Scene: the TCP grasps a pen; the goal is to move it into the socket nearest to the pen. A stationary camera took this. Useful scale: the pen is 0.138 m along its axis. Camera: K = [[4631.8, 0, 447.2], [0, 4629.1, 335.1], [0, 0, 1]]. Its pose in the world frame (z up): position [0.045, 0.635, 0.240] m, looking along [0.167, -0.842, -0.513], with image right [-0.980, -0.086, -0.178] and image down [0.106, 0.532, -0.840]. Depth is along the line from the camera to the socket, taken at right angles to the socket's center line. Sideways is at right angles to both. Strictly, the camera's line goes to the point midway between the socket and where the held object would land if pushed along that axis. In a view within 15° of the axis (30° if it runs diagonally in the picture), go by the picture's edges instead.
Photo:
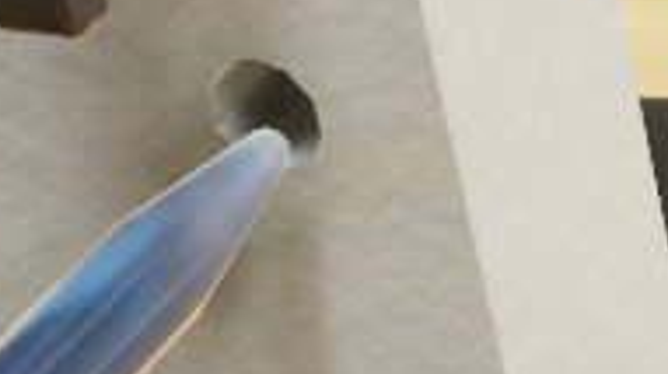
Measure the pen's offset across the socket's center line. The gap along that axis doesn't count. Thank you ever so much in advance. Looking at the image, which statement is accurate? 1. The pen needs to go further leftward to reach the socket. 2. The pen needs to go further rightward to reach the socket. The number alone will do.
1
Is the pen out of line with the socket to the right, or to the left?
right
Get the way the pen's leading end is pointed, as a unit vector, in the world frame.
[-0.36, -0.93, 0.00]
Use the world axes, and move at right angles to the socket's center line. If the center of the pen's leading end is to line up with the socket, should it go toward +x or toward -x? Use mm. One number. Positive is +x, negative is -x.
+2.7
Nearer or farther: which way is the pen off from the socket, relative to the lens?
Nearer
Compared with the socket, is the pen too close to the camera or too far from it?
Too close
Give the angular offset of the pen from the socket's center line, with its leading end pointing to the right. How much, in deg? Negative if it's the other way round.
0
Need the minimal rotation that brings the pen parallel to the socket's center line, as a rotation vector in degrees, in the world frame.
[0, 0, 0]
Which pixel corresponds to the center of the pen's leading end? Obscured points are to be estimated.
[270, 148]
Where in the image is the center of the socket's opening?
[263, 114]
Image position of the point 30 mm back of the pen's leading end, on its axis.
[94, 340]
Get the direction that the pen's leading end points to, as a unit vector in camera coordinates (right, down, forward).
[0.43, -0.54, 0.72]
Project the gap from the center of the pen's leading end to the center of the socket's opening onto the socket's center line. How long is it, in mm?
4.3 mm
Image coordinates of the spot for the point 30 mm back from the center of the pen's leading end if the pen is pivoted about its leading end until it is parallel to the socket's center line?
[92, 340]
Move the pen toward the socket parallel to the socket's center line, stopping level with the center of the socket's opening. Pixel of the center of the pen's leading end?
[294, 122]
